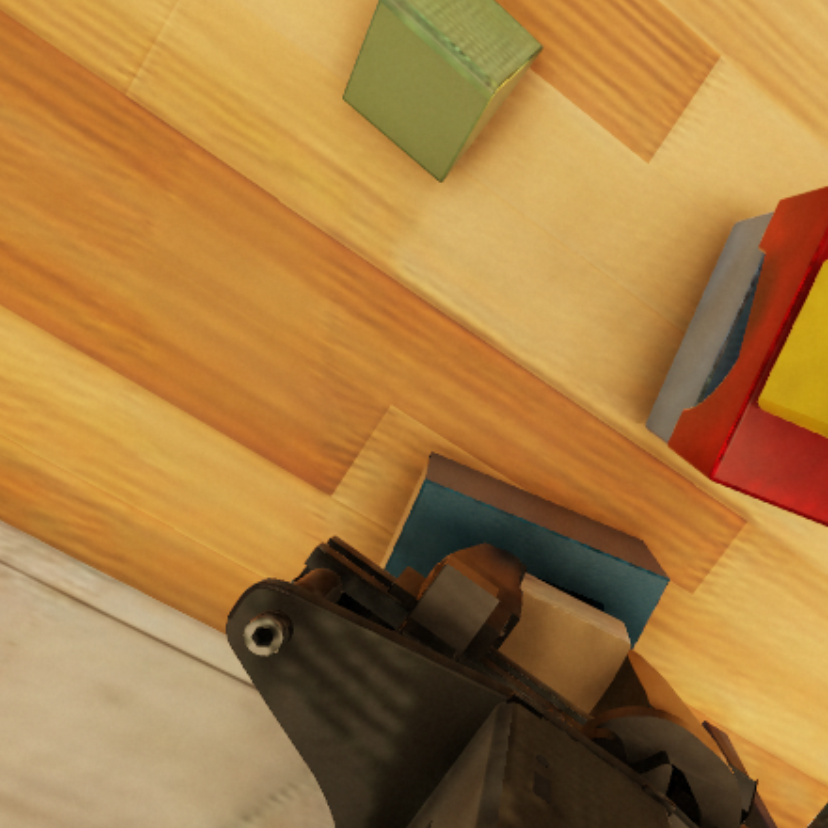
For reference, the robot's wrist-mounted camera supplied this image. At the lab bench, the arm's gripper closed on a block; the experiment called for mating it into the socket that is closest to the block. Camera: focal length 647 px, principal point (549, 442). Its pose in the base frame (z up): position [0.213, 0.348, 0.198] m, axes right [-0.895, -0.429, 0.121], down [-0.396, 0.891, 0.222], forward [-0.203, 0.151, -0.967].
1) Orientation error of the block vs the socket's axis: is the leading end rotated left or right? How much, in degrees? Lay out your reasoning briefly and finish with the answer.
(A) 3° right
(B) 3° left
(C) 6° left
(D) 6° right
Leading end at (543, 648)
10 mm back along its center line: (542, 665)
If it were straight, that would be at (548, 672)
The difference has a component of 4.4 px left
At about 4.45 px/mm, that's 4.4 / 4.45 = 1.0 mm
Its rear end leans asin(1.0 / 10) = 6° that way, so its leading end points right
Final answer: D
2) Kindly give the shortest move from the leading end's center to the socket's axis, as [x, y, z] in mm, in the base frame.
[4.3, 1.6, 0.0]
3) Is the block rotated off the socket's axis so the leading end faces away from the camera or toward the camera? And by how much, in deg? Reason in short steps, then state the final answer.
Leading end at (543, 648)
10 mm back along its center line: (542, 665)
If it were straight, that would be at (548, 672)
The difference has a component of 7.0 px toward the camera
At about 3.94 px/mm, that's 7.0 / 3.94 = 1.8 mm
Its rear end leans asin(1.8 / 10) = 10° that way, so its leading end points away from the camera
Final answer: away, 10°
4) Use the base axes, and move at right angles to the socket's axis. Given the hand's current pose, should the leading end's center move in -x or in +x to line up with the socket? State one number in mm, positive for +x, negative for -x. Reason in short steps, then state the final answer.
Move right ≈ -4.5 mm, along [-0.82, -0.57, 0.00]
Move away from the camera ≈ -1.1 mm, along [-0.57, 0.82, 0.00]
x: -4.5 × -0.82 + -1.1 × -0.57 = 4.3 mm
Final answer: 4.3
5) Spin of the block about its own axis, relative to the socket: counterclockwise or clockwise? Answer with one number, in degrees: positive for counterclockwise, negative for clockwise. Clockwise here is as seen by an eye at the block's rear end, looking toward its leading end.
-2
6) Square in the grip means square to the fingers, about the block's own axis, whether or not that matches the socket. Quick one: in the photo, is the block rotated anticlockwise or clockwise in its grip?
It's rotated anticlockwise in its grip.
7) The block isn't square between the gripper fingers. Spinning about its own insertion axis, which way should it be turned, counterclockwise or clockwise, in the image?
clockwise
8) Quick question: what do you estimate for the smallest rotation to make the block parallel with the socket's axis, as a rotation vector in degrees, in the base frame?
[-5, -10, 0]
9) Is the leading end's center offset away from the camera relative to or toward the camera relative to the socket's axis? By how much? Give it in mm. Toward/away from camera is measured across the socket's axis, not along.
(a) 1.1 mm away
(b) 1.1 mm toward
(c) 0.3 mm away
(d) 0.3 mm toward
a
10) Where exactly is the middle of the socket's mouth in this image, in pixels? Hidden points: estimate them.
(522, 636)
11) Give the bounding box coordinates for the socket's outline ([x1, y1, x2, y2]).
[438, 559, 606, 708]
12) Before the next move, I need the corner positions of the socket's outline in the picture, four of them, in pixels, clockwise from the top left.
(490, 559), (606, 604), (552, 708), (438, 668)
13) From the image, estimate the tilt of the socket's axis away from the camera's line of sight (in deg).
30°
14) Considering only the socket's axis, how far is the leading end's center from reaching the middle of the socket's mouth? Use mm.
5.5 mm
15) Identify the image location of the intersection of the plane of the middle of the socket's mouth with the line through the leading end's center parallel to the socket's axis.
(541, 637)
